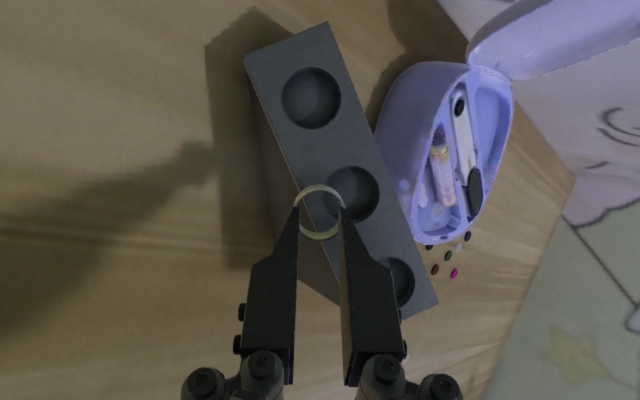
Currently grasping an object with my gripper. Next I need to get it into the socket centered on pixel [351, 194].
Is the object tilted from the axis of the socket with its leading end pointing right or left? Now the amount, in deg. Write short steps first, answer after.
Leading end at [318, 209]
10 mm back along its center line: [319, 214]
If it were straight, that would be at [321, 213]
The difference has a component of 2.1 px left
At about 2.75 px/mm, that's 2.1 / 2.75 = 0.8 mm
Its back end leans asin(0.8 / 10) = 5° that way, so its leading end points right
Final answer: 5° right
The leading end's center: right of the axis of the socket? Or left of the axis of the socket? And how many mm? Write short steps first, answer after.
Leading end at [318, 209], socket at [351, 194]
Gap along the axis ≈ 9.2 mm
Pushed straight in, it lands at [316, 206]
Its miss has a component of 35.1 px left
Scale that way ≈ 2.43 px/mm
Offset = 35.1 / 2.43 = 14.4 mm
Final answer: 14.4 mm left
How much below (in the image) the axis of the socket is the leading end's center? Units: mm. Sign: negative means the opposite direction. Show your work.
Leading end at [318, 209], socket at [351, 194]
Gap along the axis ≈ 9.2 mm
Pushed straight in, it lands at [316, 206]
Its miss has a component of 11.1 px down in the image
Scale that way ≈ 2.44 px/mm
Offset = 11.1 / 2.44 = 4.5 mm
Final answer: 4.5
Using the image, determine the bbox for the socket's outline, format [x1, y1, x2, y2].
[322, 165, 379, 223]
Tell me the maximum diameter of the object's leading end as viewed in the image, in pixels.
51
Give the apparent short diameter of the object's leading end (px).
50
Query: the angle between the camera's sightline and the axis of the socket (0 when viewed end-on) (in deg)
13
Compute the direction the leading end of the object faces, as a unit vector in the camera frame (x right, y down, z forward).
[-0.04, -0.14, 0.99]
